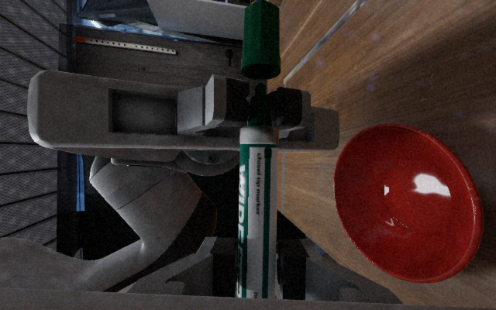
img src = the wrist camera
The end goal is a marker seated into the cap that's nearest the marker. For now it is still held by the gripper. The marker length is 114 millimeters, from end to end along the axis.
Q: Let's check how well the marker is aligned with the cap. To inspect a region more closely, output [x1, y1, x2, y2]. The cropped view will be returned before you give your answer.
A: [200, 30, 330, 160]
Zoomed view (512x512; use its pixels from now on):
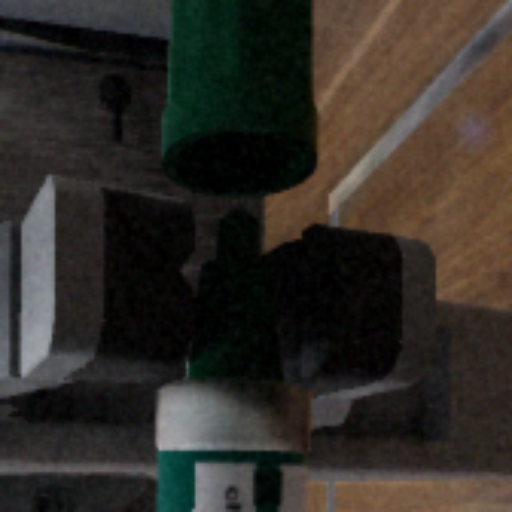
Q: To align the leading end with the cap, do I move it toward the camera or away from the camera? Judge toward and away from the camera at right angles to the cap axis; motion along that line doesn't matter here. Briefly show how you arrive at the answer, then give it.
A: Leading end at (238, 203), cap at (239, 165)
Gap along the axis ≈ 5.7 mm
Pushed straight in, it lands at (238, 151)
Its miss has a component of 14.0 px toward the camera
Scale that way ≈ 4.26 px/mm
Offset = 14.0 / 4.26 = 3.3 mm
=> away
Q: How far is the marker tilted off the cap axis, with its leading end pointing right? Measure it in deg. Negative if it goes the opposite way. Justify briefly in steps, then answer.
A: Leading end at (238, 203)
30 mm back along its center line: (232, 480)
If it were straight, that would be at (234, 480)
The difference has a component of 2.6 px left
At about 9.2 px/mm, that's 2.6 / 9.2 = 0.3 mm
Its back end leans asin(0.3 / 30) = 1° that way, so its leading end points right
=> +1
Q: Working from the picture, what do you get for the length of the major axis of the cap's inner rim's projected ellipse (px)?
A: 132 px
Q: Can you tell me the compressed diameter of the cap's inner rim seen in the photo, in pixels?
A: 61 px
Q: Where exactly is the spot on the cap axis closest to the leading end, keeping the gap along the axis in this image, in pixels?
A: (238, 215)
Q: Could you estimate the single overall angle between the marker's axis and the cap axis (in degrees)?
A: 2 degrees
